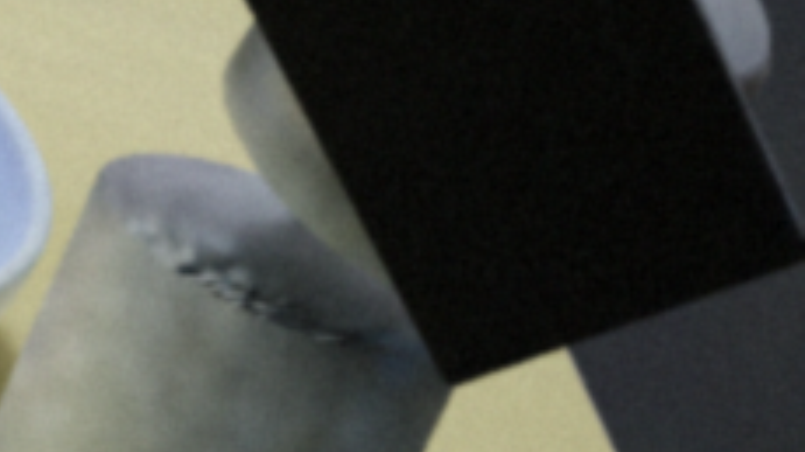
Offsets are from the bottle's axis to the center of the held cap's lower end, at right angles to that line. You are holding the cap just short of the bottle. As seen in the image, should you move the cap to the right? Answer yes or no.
No
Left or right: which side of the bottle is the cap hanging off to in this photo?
right
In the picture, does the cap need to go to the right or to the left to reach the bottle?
It needs to go to the left.
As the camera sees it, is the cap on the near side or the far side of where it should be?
the far side
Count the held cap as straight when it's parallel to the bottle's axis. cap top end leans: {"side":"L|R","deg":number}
{"side":"R","deg":10}
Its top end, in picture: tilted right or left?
right
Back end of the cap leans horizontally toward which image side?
Right
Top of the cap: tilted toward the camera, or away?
Toward
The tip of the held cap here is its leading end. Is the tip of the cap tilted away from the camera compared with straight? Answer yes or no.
yes
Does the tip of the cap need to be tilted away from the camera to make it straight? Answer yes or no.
no
